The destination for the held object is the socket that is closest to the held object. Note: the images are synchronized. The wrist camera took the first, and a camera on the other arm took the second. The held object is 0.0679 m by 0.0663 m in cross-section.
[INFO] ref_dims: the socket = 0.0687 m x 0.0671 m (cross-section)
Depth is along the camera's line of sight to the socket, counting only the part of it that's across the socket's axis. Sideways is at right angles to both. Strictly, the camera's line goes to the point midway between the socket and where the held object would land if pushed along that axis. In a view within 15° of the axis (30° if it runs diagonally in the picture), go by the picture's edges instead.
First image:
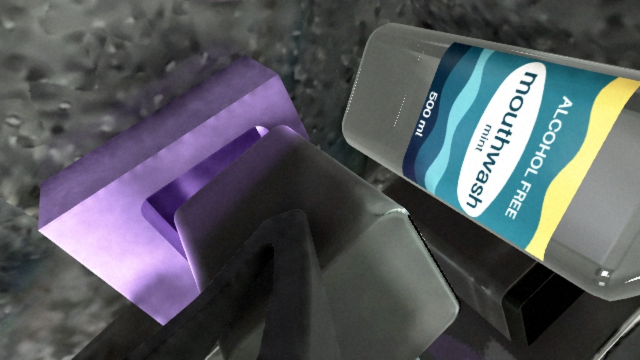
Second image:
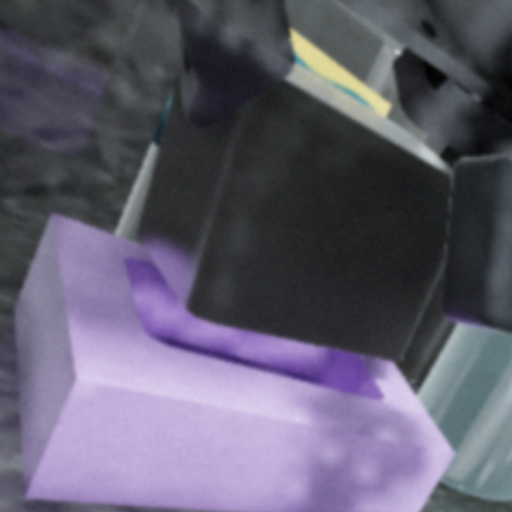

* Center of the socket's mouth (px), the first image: (237, 211)
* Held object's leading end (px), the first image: (269, 213)
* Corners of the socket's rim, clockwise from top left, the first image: (133, 207), (262, 120), (316, 215), (216, 290)
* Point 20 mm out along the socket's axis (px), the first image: (253, 233)
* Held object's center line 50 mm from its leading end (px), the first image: (315, 271)
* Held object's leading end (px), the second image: (283, 304)
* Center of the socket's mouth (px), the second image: (266, 334)
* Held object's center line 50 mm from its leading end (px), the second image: (322, 193)
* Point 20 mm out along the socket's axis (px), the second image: (287, 292)
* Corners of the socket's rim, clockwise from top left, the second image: (121, 252), (343, 330), (389, 403), (146, 340)
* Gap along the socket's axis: 10.4 mm
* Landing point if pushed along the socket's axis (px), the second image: (272, 324)
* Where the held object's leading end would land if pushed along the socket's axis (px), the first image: (261, 203)
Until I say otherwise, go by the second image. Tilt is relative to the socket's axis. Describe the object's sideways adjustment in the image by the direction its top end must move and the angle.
Right, 5°
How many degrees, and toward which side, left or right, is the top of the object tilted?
5 degrees, left
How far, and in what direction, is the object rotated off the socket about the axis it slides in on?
7 degrees counterclockwise
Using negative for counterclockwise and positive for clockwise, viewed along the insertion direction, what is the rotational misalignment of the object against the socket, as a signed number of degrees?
-7°
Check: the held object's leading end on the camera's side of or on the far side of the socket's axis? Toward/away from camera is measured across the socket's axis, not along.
Far side
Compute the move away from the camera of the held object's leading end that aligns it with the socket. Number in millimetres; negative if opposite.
-12.4
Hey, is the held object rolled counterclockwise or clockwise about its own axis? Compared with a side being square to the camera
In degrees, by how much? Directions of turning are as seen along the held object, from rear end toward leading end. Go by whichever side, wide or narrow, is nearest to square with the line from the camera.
Counterclockwise, 22°
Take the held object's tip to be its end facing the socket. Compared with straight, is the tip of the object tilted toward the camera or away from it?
The tip is tilted 2° away from the camera.
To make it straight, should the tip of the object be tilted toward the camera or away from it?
The tip should be tilted 2° toward the camera.
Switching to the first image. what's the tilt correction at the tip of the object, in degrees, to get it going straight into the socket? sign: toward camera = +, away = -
+5°
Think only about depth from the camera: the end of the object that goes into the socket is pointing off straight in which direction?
Away from the camera
